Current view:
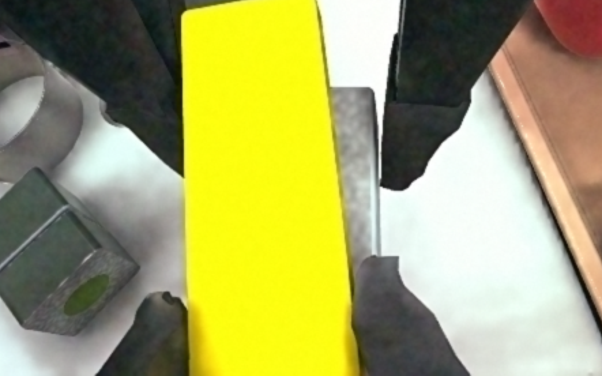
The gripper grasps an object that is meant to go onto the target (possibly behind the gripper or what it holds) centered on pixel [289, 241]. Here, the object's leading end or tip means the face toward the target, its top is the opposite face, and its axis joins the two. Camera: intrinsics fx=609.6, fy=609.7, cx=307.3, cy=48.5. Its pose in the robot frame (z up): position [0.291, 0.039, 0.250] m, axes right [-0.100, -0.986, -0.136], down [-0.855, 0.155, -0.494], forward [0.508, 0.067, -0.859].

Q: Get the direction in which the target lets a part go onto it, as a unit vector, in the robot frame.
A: [0.00, 0.00, -1.00]
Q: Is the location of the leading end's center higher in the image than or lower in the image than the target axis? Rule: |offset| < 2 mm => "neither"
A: neither
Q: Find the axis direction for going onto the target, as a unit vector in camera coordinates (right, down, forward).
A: [0.14, 0.49, 0.86]
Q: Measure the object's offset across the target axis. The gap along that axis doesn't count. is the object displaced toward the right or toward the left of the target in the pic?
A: toward the right
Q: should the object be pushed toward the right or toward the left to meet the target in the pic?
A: toward the left
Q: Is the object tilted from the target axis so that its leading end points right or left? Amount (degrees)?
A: Right, 0.5°
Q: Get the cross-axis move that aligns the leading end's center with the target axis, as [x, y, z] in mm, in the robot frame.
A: [0.2, 0.8, 0.0]
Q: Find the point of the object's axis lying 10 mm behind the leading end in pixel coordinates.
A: [262, 204]
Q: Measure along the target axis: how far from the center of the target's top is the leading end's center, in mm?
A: 20.8 mm
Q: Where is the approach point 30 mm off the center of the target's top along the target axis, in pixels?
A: [258, 199]
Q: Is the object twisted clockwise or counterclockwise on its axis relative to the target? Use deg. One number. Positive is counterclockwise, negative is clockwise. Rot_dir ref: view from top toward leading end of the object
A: 9.5
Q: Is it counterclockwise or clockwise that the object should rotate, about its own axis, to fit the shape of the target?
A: Clockwise
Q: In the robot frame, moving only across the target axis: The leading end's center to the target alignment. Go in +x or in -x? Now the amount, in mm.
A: +x, 0.2 mm
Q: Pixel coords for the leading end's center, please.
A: [274, 214]
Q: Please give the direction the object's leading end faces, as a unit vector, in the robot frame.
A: [0.10, -0.02, -1.00]
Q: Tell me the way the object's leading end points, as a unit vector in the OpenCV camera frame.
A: [0.14, 0.41, 0.90]
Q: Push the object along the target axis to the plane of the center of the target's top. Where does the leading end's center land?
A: [293, 241]
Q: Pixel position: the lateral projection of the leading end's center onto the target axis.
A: [269, 214]
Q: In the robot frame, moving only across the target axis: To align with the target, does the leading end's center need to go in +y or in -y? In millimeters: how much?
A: +y, 0.8 mm
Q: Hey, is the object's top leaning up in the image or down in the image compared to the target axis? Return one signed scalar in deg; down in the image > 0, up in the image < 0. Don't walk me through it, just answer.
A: 5.6
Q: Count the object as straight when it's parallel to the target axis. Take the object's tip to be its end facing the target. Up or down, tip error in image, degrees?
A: Up 5.6°
